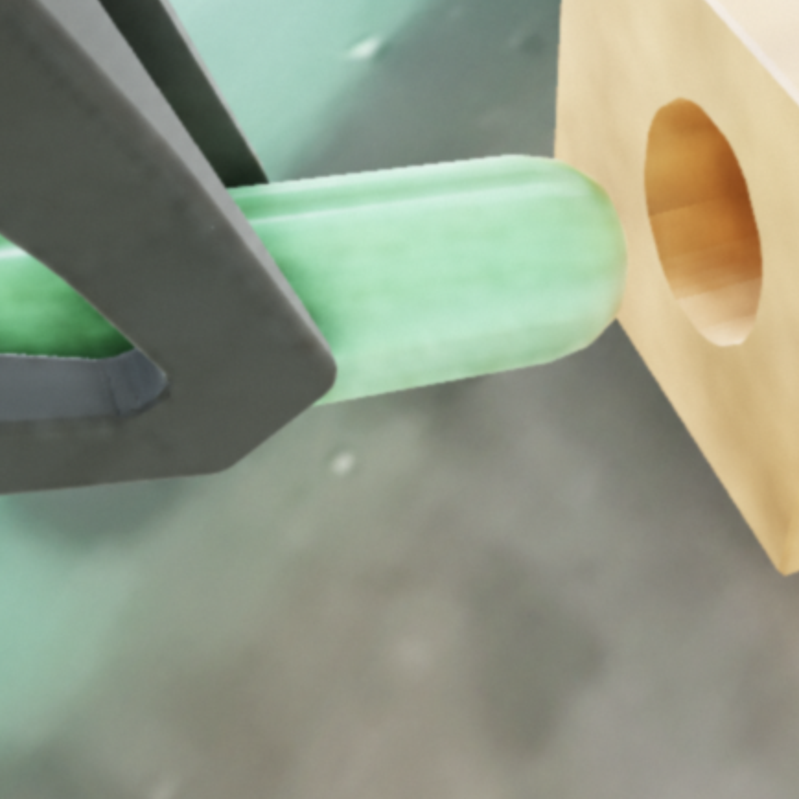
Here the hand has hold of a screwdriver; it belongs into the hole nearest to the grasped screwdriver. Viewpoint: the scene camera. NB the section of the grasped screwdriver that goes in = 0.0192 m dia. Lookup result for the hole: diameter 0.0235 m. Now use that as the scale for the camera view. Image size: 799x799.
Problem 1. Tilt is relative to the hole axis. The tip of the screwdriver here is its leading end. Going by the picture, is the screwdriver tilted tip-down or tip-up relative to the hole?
tip-down
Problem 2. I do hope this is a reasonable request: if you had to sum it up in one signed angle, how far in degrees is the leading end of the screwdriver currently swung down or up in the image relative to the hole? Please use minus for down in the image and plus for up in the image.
-5°
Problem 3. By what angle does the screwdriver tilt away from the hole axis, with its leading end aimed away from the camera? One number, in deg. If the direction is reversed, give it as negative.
5
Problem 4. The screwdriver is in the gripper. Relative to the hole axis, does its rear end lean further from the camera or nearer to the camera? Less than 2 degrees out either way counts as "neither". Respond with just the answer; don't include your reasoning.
nearer
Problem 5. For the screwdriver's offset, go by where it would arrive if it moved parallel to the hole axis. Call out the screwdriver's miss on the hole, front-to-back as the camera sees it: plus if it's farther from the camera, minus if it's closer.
+3 mm
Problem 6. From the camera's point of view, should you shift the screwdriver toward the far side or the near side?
The near side
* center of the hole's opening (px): [699, 224]
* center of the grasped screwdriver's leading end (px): [612, 247]
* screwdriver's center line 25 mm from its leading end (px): [359, 285]
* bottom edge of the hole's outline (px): [728, 347]
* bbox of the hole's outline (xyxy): [644, 97, 762, 345]
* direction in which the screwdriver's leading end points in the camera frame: [0.90, -0.18, 0.39]
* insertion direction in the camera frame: [0.92, -0.26, 0.30]
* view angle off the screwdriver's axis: 64 degrees
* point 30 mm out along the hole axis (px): [395, 301]
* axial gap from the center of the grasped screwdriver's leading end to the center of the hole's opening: 8 mm
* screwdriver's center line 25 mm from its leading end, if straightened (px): [359, 311]
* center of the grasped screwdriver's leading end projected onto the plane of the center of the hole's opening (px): [685, 229]
